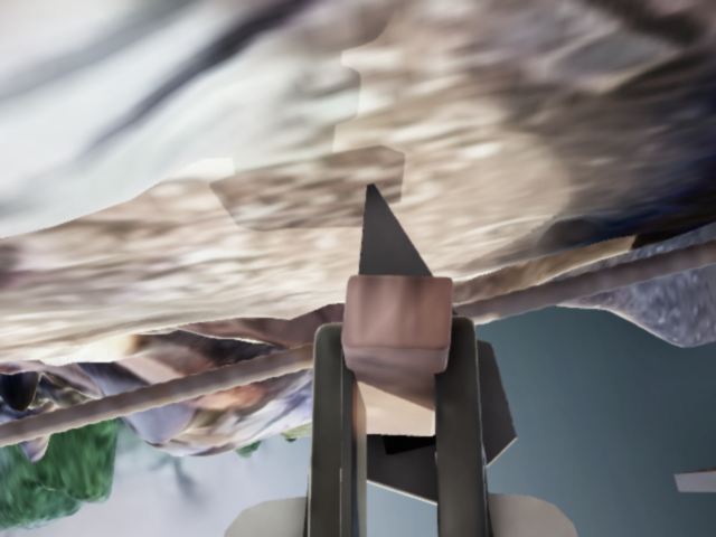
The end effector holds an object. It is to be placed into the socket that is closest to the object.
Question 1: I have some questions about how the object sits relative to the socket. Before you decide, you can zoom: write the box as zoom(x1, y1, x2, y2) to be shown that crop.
zoom(240, 250, 500, 510)
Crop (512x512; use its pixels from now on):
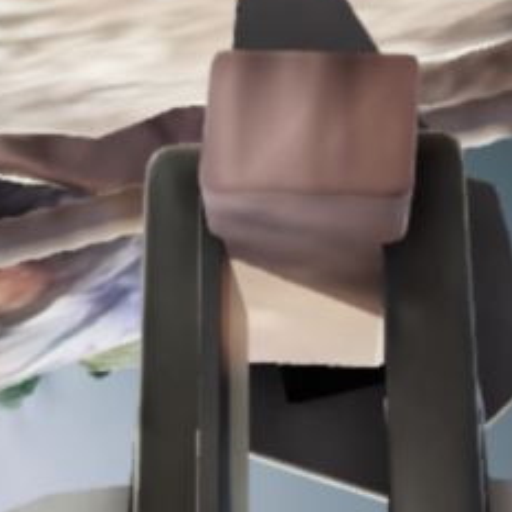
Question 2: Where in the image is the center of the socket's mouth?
(360, 312)
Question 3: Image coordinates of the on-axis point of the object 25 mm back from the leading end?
(306, 240)
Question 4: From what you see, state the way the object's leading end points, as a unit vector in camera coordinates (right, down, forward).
[0.06, 0.41, 0.91]
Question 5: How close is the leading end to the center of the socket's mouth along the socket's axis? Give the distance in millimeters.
Unclear when looking along the axis: about 0 to 5 mm. A side view would help.
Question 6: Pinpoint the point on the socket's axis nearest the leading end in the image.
(360, 309)
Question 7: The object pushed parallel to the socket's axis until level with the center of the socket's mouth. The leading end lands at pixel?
(311, 318)
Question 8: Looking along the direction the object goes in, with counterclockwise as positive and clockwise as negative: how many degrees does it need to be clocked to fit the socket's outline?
15°
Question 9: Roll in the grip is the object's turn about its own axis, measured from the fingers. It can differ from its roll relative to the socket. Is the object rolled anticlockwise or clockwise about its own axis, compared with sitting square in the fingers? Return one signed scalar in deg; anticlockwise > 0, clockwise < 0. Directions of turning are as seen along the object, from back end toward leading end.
-4
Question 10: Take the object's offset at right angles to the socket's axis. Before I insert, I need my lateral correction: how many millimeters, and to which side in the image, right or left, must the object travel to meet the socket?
4.8 mm, right
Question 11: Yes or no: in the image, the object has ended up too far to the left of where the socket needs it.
Yes
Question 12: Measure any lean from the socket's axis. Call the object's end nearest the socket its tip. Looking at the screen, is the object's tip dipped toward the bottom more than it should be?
Yes
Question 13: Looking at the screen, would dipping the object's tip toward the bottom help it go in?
No
